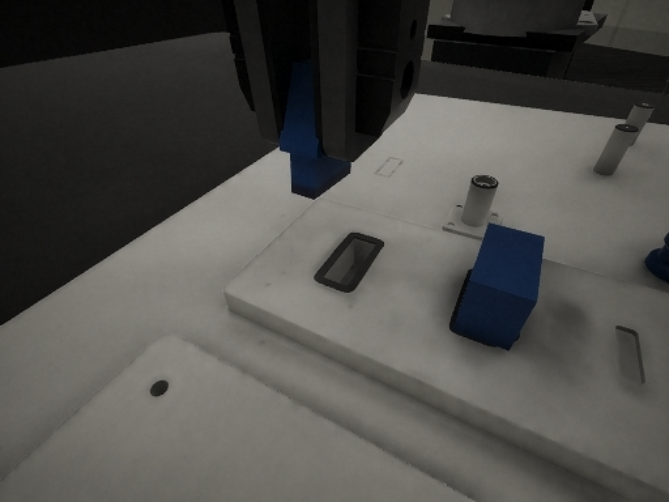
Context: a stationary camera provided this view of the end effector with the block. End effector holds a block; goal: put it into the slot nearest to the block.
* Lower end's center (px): [322, 182]
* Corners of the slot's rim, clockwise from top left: [354, 236], [377, 243], [347, 286], [321, 276]
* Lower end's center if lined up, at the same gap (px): [352, 192]

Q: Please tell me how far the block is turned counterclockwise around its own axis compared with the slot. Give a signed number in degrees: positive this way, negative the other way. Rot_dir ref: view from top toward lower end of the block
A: -1
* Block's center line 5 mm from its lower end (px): [323, 163]

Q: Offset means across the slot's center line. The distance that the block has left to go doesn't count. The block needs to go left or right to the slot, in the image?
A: Right

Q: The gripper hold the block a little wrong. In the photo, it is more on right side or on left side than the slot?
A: Left side
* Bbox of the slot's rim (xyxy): [321, 236, 377, 286]

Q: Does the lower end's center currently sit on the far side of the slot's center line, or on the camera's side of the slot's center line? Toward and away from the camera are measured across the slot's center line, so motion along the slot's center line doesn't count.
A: Far side
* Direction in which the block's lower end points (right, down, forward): [-0.04, 0.80, 0.60]
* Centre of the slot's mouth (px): [351, 259]
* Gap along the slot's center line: 21.4 mm

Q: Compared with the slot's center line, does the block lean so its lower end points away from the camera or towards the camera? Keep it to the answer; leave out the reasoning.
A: Towards

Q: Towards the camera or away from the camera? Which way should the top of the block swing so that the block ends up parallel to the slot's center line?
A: Towards
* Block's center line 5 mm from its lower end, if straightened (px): [321, 163]
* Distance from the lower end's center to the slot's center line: 8.6 mm
